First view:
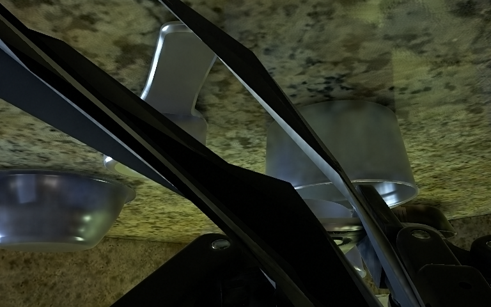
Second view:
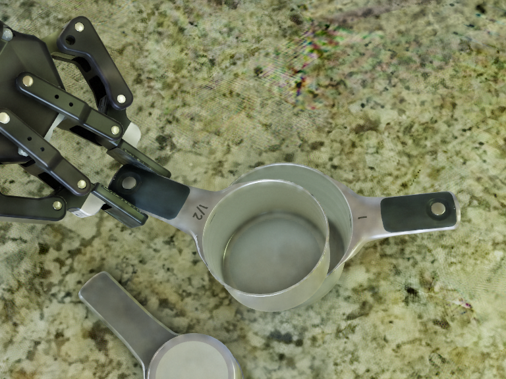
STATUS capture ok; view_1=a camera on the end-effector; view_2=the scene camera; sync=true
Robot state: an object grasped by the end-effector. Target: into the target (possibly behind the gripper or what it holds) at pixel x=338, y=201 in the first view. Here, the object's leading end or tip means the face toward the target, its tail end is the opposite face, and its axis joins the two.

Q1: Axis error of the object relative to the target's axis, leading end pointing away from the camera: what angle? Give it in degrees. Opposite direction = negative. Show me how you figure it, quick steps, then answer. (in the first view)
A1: If it were straight, the object would be seen about 80° from end-on
It's seen about 73° from end-on
Its tail end leans 80 - 73 = 7° toward the camera, so its leading end points away from the camera
Final answer: +7
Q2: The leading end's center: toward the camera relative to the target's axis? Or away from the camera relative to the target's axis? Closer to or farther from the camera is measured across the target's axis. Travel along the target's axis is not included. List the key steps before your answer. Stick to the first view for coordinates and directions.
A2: The first view: leading end at (293, 216), target at (338, 201)
The second view: leading end at (274, 260), target at (282, 224)
Let g be the gap along the axis, d the offset away from the first view's camera, and s the offset to the right in the first view
s ≈ -26.3 mm
In the first view it looks 6.5 mm out along the axis: 0.98 g + 0.21 d + 0.01 s = 6.5
In the second view it looks -6.7 mm across the axis (right is positive): 0.94 d + 0.34 s = -6.7
Solving: g = 6.4 mm, d = 2.4 mm
Final answer: Away
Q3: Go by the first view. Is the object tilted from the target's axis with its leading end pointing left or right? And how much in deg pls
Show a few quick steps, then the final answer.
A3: Leading end at (293, 216)
10 mm back along its center line: (294, 233)
If it were straight, that would be at (295, 234)
The difference has a component of 0.1 px left
At about 1.75 px/mm, that's 0.1 / 1.75 = 0.1 mm
Its tail end leans asin(0.1 / 10) = 1° that way, so its leading end points right
Final answer: Right, 1°
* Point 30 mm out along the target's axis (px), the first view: (344, 255)
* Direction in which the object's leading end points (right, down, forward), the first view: [-0.01, -0.90, 0.44]
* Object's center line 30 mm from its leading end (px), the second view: (265, 239)
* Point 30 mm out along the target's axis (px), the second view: (280, 203)
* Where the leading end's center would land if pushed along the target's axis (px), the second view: (275, 264)
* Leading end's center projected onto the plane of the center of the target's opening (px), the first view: (292, 206)
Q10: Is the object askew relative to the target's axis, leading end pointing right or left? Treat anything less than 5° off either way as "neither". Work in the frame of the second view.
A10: Right
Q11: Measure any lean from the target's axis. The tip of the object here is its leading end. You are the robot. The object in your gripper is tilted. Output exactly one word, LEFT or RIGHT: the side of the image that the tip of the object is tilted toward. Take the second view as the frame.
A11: RIGHT
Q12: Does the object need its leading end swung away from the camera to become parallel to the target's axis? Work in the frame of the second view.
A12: Yes
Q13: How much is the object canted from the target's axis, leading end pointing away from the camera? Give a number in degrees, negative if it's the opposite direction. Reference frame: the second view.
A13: -2
